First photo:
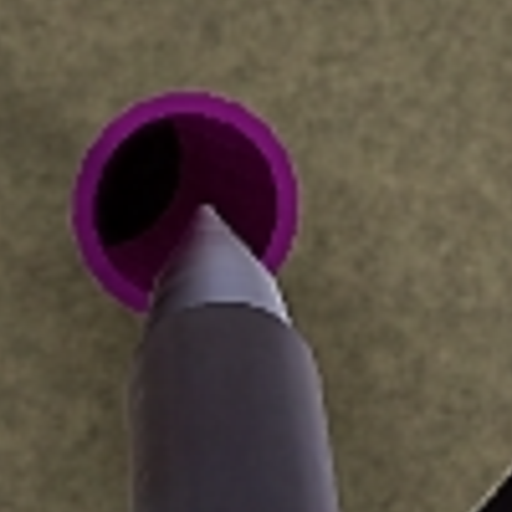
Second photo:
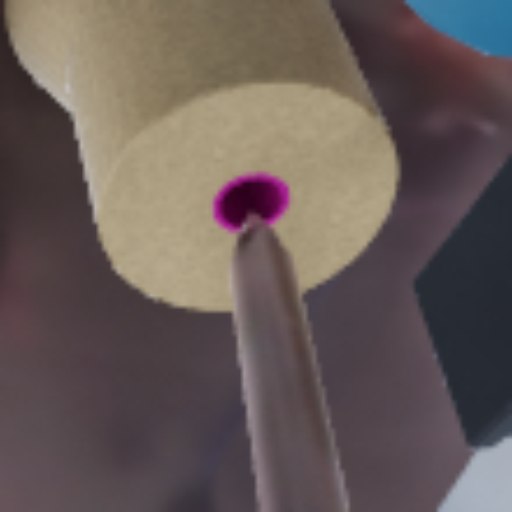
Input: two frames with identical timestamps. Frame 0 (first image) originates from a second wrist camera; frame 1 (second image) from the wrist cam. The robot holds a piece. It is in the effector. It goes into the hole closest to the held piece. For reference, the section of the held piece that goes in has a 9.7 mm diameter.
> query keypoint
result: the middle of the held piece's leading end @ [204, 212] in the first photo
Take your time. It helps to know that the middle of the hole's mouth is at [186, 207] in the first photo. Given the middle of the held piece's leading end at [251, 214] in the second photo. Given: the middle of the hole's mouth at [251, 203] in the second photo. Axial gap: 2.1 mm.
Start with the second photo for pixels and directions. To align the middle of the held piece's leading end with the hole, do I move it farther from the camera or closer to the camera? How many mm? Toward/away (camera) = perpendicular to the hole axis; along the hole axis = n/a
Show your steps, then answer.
The second photo: leading end at [251, 214], hole at [251, 203]
The first photo: leading end at [204, 212], hole at [186, 207]
Let g be the gap along the axis, d the offset away from the second photo's camera, and s the offset to the right in the second photo
s ≈ -0.5 mm
In the second photo it looks 1.6 mm out along the axis: 0.69 g + 0.72 d = 1.6
In the first photo it looks -0.2 mm across the axis (down is positive): -0.99 d - 0.17 s = -0.2
Solving: g = 2.0 mm, d = 0.3 mm
Answer: Closer, 0.3 mm

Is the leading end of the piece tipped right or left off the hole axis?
Right

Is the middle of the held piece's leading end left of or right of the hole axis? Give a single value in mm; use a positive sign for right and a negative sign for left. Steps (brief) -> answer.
Leading end at [251, 214], hole at [251, 203]
Gap along the axis ≈ 2.1 mm
Pushed straight in, it lands at [248, 205]
Its miss has a component of 2.9 px left
Scale that way ≈ 6.27 px/mm
Offset = 2.9 / 6.27 = 0.5 mm
Answer: -0.5

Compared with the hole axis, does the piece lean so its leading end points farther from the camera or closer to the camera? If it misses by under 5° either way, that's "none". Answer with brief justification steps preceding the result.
If it were straight, the piece would be seen about 44° from end-on
It's seen about 24° from end-on
Its tail end leans 44 - 24 = 20° closer to the camera, so its leading end points farther from the camera
Answer: Farther
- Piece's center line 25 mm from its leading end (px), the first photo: [226, 429]
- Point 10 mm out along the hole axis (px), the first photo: [228, 228]
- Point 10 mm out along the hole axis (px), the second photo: [265, 245]
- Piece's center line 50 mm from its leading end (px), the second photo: [278, 362]
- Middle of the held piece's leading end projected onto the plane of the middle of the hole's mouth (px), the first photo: [195, 208]
